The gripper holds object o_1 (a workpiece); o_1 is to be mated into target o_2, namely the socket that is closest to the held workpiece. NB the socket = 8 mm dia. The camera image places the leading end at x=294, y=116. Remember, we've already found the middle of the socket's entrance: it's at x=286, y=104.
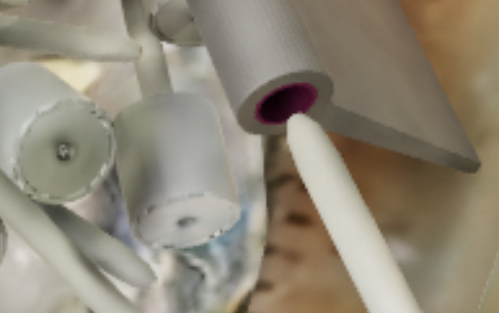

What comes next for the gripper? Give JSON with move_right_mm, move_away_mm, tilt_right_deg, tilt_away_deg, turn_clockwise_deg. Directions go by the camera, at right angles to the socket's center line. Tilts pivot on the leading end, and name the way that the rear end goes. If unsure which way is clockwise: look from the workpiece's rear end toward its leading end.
{"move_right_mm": -0.4, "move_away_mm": 2.8, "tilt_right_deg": -3, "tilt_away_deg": -3, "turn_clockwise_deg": 0}
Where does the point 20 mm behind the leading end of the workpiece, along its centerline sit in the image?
x=357, y=237
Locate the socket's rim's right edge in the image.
x=312, y=92
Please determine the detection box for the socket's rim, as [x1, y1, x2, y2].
[258, 85, 312, 121]
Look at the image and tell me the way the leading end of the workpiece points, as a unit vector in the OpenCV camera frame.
[-0.40, -0.81, 0.43]
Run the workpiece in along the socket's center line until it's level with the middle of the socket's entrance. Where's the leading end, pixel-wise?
x=284, y=93
